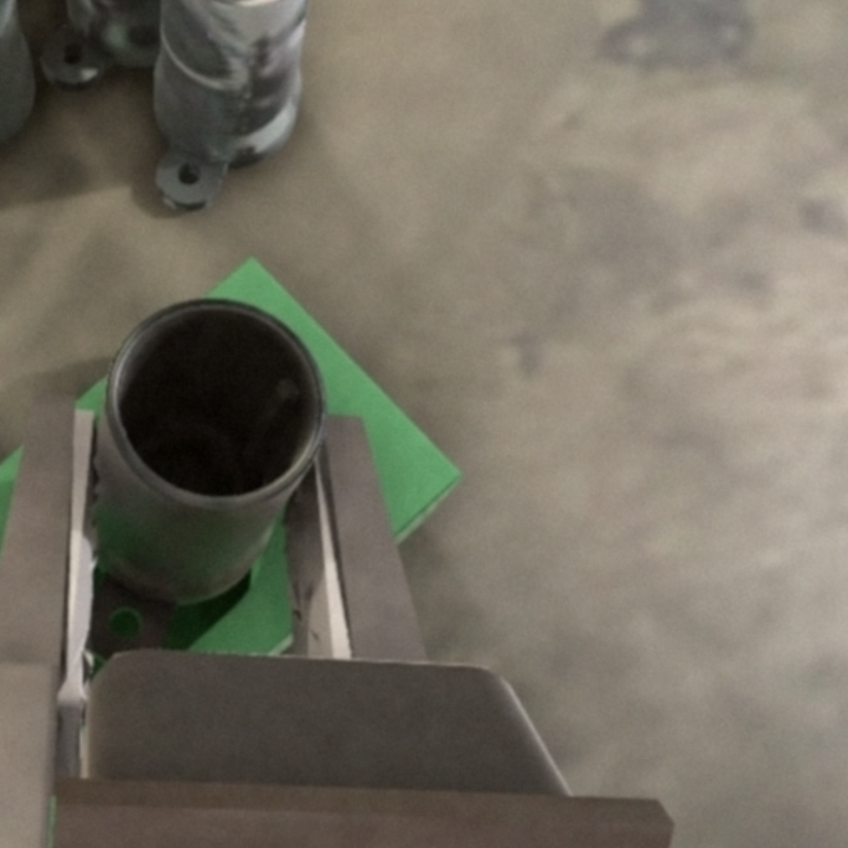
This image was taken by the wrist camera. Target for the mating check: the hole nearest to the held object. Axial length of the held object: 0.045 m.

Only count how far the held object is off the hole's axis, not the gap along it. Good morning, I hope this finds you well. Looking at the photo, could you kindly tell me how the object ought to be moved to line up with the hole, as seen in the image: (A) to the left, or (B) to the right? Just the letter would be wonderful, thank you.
A

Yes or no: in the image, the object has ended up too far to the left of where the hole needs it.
No

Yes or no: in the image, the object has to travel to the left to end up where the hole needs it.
Yes

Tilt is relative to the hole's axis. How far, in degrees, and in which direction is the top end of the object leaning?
4° to the right
